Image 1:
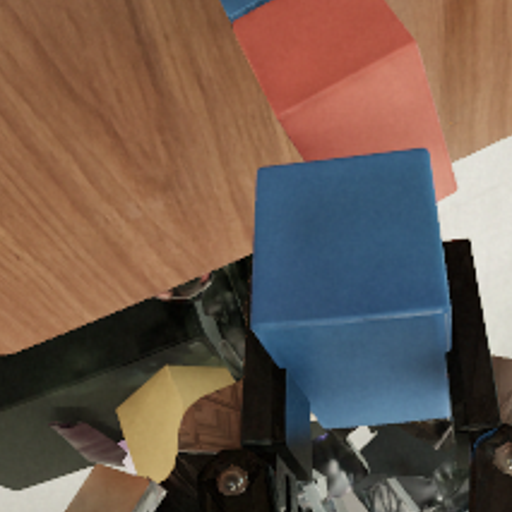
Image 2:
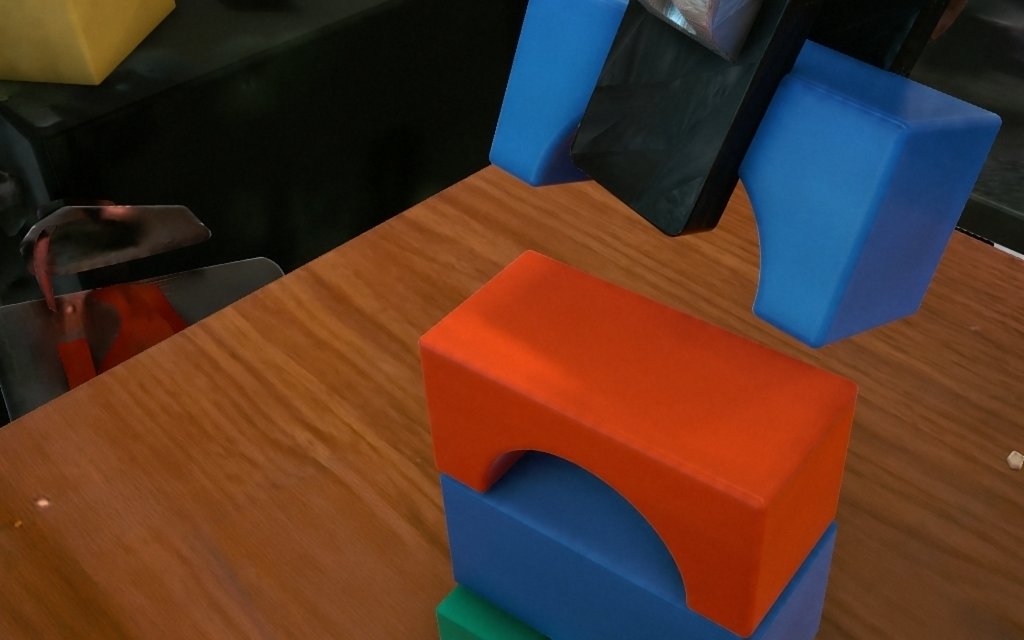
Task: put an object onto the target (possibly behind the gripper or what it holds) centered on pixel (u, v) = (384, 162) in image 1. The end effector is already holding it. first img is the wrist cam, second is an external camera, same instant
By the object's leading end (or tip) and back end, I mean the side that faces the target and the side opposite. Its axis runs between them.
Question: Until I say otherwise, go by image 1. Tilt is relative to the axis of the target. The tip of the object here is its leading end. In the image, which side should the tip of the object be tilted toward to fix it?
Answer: Left

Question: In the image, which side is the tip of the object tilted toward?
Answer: Right

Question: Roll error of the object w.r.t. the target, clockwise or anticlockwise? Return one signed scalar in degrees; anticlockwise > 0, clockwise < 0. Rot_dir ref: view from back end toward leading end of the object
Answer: -8

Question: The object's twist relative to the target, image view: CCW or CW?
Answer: CW

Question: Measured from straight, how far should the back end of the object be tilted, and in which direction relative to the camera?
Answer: 6°, away from the camera

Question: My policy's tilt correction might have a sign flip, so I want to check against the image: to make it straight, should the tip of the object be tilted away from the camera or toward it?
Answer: The tip should be tilted toward the camera.
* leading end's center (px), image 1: x=363, y=243
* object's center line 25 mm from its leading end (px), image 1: x=371, y=362
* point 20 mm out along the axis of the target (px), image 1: x=428, y=234
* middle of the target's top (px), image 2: x=630, y=358
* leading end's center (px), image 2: x=692, y=236
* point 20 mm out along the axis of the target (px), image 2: x=631, y=249
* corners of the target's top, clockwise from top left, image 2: x=412, y=338, x=527, y=244, x=864, y=380, x=764, y=509
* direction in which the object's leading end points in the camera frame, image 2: [-0.24, 0.87, 0.43]
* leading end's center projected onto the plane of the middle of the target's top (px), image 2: x=688, y=321
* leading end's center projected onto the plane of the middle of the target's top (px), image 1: x=331, y=184

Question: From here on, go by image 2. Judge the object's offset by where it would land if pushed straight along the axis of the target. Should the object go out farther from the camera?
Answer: No
